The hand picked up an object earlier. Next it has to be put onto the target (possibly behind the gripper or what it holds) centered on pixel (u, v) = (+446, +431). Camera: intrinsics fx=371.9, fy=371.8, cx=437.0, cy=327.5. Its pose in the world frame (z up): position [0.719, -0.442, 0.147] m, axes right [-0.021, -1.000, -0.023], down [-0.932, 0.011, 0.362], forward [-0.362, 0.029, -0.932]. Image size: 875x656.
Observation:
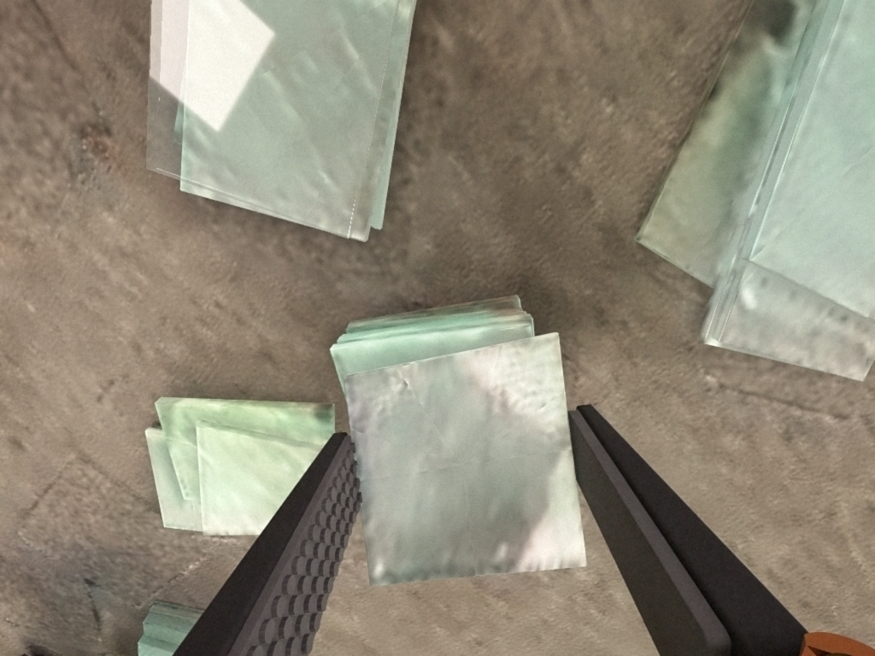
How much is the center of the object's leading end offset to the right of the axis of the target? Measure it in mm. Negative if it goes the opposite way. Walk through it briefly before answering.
Leading end at [462, 458], target at [446, 431]
Gap along the axis ≈ 13.5 mm
Pushed straight on, it lands at [460, 430]
Its miss has a component of 14.1 px right
Scale that way ≈ 2.98 px/mm
Offset = 14.1 / 2.98 = 4.7 mm
Final answer: 4.7
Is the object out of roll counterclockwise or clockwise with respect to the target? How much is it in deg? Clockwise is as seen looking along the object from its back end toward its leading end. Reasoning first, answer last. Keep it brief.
Across its leading end, its midline runs from [358, 468] to [570, 447]
Matched to the target, that would run from [358, 470] to [570, 445]
So it's rolled about 1° clockwise
Final answer: 1° clockwise
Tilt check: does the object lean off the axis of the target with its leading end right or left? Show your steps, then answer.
Leading end at [462, 458]
10 mm back along its center line: [461, 471]
If it were straight, that would be at [463, 483]
The difference has a component of 1.6 px left
At about 3.62 px/mm, that's 1.6 / 3.62 = 0.4 mm
Its back end leans asin(0.4 / 10) = 2° that way, so its leading end points right
Final answer: Right
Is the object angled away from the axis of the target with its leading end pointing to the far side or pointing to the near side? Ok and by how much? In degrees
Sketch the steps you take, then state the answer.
If it were straight, the object would be seen about 41° from end-on
It's seen about 19° from end-on
Its back end leans 41 - 19 = 22° to the near side, so its leading end points to the far side
Final answer: 22° to the far side
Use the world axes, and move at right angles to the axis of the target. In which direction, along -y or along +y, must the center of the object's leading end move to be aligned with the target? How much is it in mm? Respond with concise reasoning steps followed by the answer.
Move right ≈ -4.7 mm, along [0.02, -1.00, 0.00]
Move to the far side ≈ 0.0 mm, along [-1.00, -0.02, 0.00]
y: -4.7 × -1.0 + 0.0 × -0.02 = 4.7 mm
Final answer: 4.7 mm +y
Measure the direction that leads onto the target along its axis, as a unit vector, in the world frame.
[0.00, 0.00, -1.00]
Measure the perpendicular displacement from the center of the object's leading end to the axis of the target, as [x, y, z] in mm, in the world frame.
[-0.1, 4.7, 0.0]
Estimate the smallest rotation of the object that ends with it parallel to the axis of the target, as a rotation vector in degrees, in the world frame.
[3, -21, 0]
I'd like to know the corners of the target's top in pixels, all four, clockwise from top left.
[328, 349], [532, 320], [547, 500], [378, 518]
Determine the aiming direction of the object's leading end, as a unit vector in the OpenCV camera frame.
[0.08, 0.00, 1.00]
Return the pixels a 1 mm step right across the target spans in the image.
3.0
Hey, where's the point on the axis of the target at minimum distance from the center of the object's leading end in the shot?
[446, 458]
